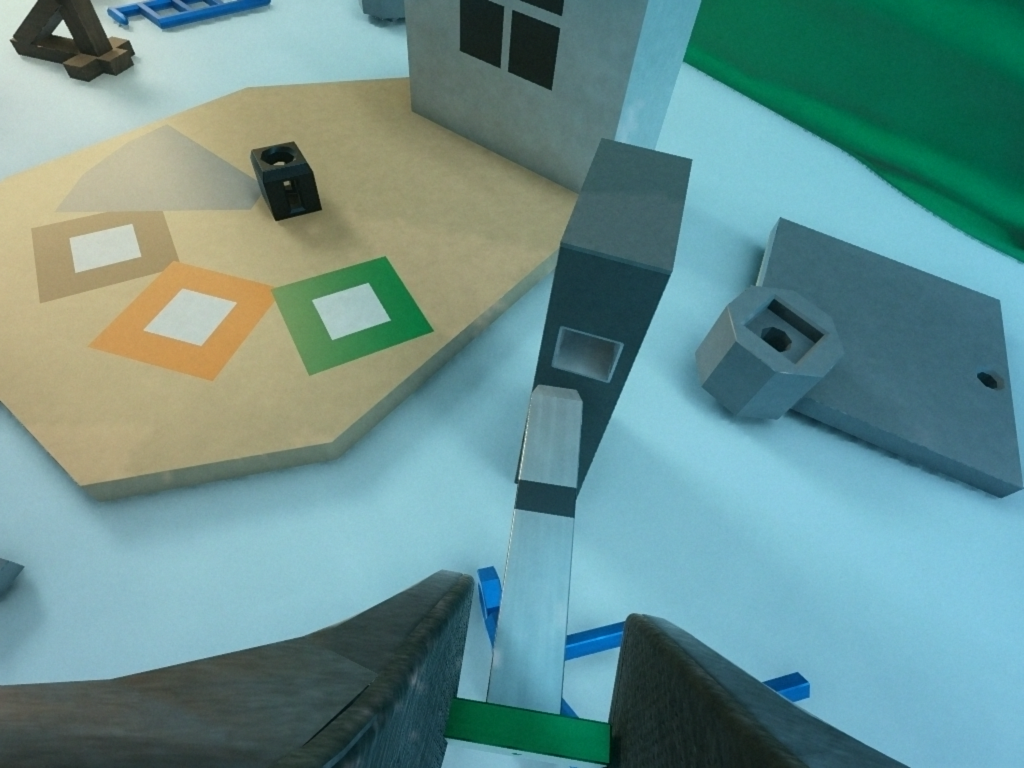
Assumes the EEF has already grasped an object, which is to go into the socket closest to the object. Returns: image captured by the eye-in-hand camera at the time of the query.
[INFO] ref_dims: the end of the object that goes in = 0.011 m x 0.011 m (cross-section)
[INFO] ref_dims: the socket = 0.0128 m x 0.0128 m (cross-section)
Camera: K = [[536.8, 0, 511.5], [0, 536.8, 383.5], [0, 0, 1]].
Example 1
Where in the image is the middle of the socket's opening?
(585, 355)
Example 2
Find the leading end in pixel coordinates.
(555, 397)
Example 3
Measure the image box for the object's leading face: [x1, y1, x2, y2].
[532, 381, 579, 412]
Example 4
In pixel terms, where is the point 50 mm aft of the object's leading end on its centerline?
(528, 641)
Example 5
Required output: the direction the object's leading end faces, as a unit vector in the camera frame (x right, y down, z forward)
[0.14, -0.78, 0.61]
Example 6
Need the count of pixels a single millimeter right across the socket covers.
4.5
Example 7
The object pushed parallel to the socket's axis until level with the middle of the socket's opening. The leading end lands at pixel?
(565, 366)
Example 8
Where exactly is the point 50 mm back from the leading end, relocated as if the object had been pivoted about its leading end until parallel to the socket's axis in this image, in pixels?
(482, 629)
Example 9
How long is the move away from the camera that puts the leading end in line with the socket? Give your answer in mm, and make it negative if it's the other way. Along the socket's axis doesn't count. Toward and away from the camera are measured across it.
-5.7
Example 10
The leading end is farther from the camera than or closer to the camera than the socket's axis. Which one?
Farther
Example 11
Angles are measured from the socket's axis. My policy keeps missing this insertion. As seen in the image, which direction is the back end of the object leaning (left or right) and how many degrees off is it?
Right, 9 degrees
